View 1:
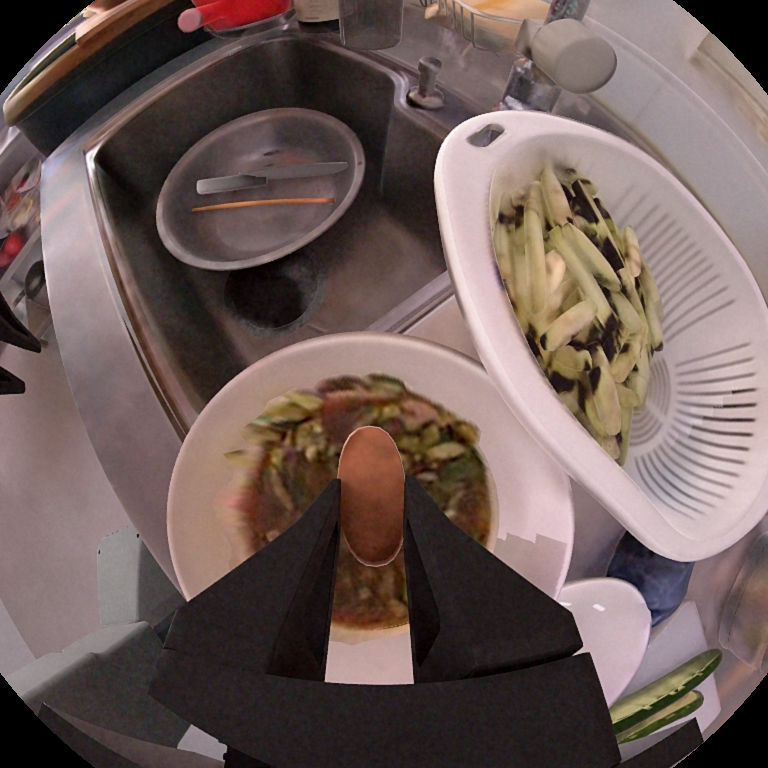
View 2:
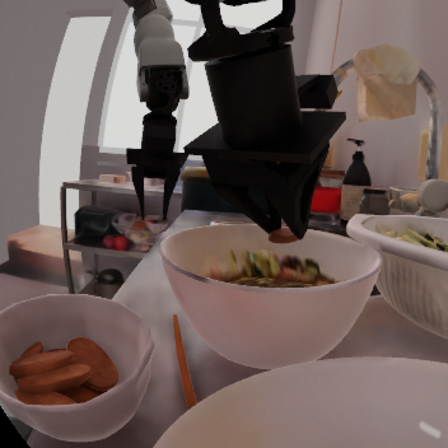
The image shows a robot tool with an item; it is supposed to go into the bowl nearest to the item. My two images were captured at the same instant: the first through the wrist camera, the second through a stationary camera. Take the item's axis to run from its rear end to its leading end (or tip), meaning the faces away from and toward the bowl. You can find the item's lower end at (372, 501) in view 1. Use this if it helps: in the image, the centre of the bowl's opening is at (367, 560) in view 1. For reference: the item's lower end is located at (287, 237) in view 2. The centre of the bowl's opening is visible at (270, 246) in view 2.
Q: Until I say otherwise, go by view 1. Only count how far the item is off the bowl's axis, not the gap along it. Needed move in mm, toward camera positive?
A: -25 mm
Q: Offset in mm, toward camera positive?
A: 25 mm
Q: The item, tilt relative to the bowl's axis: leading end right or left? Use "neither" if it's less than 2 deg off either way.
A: neither
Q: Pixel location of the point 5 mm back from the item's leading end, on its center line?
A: (372, 503)
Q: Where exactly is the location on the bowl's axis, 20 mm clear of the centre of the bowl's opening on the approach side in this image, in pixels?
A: (365, 581)
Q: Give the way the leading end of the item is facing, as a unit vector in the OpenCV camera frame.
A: [-0.02, 0.16, 0.99]
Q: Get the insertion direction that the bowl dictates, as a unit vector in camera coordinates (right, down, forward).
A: [-0.02, 0.15, 0.99]
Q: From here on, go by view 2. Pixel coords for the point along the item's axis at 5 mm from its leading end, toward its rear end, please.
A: (287, 232)
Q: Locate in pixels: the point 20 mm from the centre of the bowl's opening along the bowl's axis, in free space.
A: (272, 221)
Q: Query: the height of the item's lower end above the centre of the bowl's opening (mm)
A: 3
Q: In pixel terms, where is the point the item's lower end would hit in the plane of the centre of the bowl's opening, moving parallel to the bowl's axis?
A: (286, 241)
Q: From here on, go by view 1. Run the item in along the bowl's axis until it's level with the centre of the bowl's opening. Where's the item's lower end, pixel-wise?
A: (372, 499)
